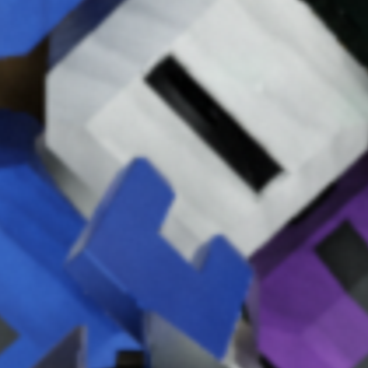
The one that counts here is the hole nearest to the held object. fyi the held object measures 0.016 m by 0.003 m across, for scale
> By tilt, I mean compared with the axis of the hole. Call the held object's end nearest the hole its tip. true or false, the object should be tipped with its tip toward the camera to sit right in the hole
false
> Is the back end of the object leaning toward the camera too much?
No
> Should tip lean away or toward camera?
away
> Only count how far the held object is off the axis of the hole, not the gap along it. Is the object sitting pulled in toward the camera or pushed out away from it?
Pushed out away from the camera, 5.2 mm.
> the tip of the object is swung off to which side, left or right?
right
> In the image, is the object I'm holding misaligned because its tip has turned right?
Yes
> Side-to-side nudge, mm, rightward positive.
4.0 mm
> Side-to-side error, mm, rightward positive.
-4.0 mm
